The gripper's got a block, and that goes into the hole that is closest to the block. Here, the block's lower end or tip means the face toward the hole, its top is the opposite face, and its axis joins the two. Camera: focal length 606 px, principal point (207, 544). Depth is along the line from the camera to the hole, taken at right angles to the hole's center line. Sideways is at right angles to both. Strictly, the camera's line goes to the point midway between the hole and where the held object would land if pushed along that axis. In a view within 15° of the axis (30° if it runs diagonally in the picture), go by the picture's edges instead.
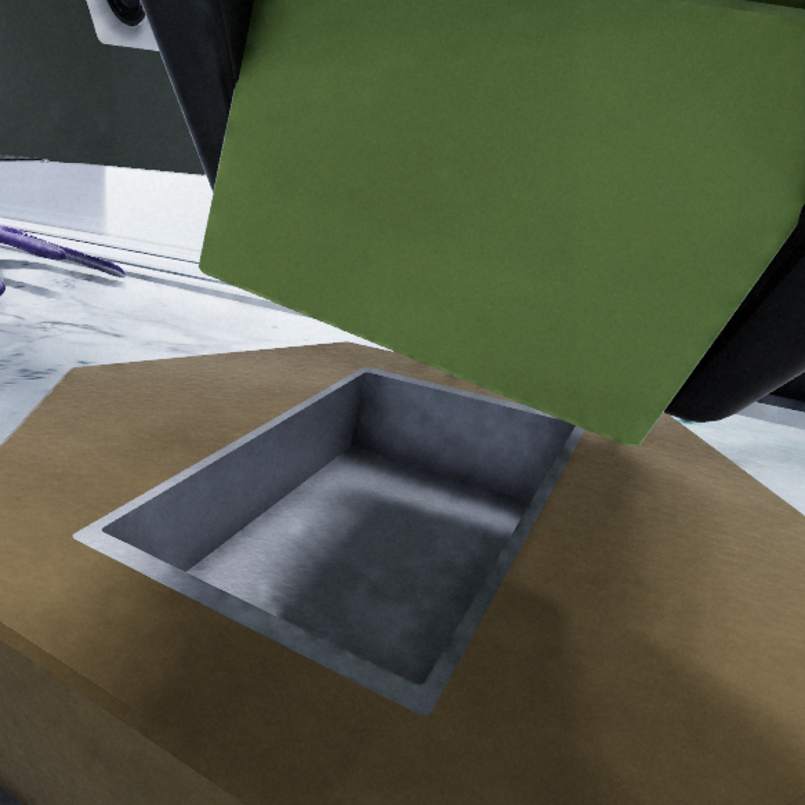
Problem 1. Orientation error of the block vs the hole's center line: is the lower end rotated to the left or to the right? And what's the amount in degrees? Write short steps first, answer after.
Lower end at (486, 306)
20 mm back along its center line: (600, 70)
If it were straight, that would be at (557, 63)
The difference has a component of 46.0 px to the right
At about 12.82 px/mm, that's 46.0 / 12.82 = 3.6 mm
Its top leans asin(3.6 / 20) = 10° that way, so its lower end points to the left
Answer: 10 degrees left

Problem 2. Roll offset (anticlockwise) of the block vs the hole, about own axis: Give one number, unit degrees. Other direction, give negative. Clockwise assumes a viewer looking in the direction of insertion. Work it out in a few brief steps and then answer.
Across its lower end, its midline runs from (352, 258) to (647, 363)
Matched to the hole, that would run from (354, 258) to (647, 364)
So it's rolled about 2° anticlockwise
Answer: 2

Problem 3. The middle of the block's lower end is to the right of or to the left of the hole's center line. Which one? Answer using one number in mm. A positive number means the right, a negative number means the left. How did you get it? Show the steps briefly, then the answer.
Lower end at (486, 306), hole at (382, 466)
Gap along the axis ≈ 19.4 mm
Pushed straight in, it lands at (439, 471)
Its miss has a component of 55.7 px to the right
Scale that way ≈ 8.48 px/mm
Offset = 55.7 / 8.48 = 6.6 mm
Answer: 6.6

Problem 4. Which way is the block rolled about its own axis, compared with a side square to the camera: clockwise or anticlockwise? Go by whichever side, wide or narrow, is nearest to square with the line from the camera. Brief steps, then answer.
Across its lower end, its midline runs from (352, 258) to (647, 363)
Square to the camera, that would run from (345, 259) to (645, 359)
So it's rolled about 9° clockwise
Answer: clockwise

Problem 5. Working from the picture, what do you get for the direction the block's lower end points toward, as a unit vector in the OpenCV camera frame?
[-0.22, 0.79, 0.57]

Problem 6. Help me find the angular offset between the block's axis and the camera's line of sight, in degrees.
82
